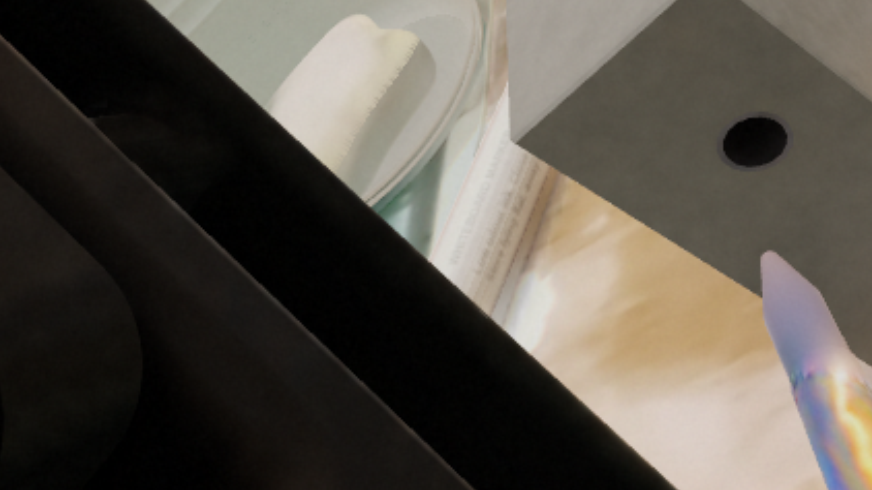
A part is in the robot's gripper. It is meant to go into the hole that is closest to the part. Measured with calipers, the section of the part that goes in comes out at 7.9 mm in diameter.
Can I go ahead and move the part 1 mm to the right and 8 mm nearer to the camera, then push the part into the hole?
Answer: No. That move goes the wrong way. Swing the part's rear end 7° to the left and 11° further from the camera, pivoting on its leading end. Move the part 1 mm to the right and 8 mm further from the camera. Then slide it straight in.
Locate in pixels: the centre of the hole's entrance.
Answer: (755, 142)
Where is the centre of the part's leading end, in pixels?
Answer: (769, 258)
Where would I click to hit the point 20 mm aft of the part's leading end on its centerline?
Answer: (820, 366)
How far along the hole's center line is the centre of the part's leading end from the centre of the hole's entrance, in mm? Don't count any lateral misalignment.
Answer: 28 mm
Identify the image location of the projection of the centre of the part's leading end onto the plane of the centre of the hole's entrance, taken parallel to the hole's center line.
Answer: (734, 101)
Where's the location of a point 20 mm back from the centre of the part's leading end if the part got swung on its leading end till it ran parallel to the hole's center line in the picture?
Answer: (801, 400)
